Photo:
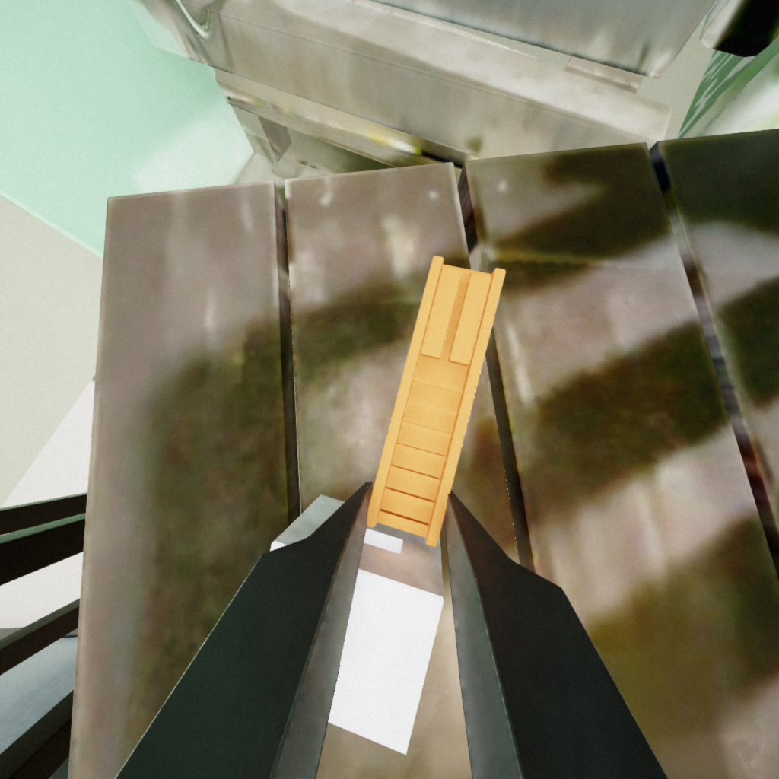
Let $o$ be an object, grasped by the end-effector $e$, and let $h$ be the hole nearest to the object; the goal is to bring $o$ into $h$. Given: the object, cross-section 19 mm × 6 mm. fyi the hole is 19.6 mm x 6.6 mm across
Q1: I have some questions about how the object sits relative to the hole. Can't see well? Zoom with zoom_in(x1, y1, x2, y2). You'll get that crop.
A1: zoom_in(250, 300, 660, 710)
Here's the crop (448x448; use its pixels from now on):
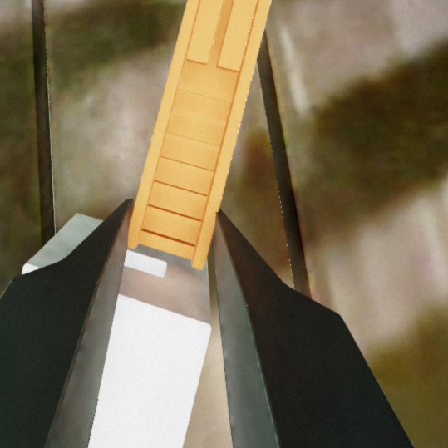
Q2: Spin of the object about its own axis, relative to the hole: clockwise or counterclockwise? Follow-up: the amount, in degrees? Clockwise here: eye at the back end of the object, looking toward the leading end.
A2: counterclockwise, 2 degrees
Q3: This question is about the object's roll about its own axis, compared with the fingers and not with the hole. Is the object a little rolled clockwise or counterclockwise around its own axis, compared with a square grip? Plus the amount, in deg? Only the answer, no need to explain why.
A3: clockwise, 2 degrees
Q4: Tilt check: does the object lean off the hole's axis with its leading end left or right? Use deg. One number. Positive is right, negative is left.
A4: -1
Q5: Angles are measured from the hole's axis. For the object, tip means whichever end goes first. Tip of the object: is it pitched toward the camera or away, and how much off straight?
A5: Toward, 4°
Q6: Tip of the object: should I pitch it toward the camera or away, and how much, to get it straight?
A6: Away, 4°
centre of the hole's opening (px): (126, 257)
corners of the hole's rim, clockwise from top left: (93, 239), (167, 262), (164, 278), (84, 252)
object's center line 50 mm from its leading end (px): (215, 51)
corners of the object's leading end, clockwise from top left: (128, 236), (202, 259), (203, 272), (123, 246)
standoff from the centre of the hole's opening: 3.8 mm
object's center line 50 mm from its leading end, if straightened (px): (212, 47)
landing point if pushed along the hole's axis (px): (160, 268)
